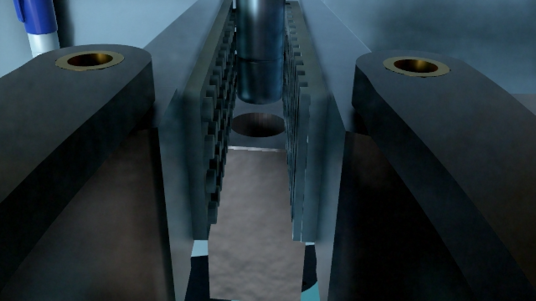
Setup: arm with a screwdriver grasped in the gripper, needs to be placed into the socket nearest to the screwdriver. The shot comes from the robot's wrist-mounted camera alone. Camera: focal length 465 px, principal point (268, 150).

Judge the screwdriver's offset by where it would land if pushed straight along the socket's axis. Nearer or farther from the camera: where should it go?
nearer
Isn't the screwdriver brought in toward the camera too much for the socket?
No
